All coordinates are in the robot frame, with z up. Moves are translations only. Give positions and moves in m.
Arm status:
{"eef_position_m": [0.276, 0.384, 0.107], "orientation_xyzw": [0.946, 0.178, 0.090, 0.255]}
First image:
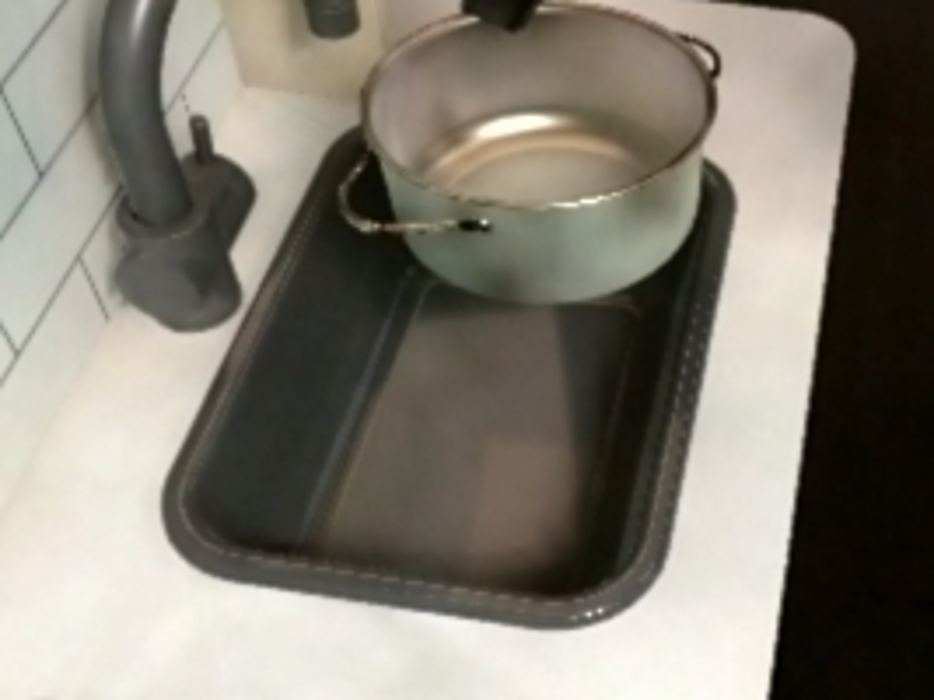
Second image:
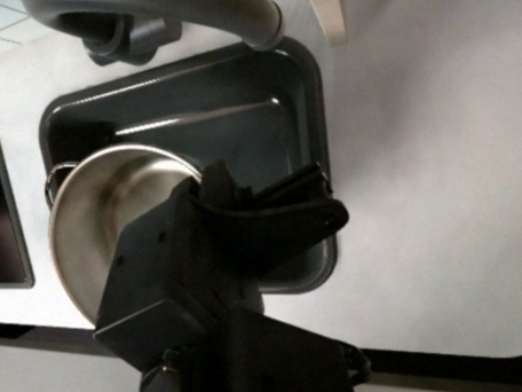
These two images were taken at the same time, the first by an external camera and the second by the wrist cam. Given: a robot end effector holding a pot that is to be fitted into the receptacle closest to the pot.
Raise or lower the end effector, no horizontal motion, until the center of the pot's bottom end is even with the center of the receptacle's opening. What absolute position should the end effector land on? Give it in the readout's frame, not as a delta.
[0.276, 0.384, 0.065]

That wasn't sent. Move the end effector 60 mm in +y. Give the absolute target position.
[0.276, 0.444, 0.107]

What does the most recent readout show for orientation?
[0.946, 0.178, 0.090, 0.255]
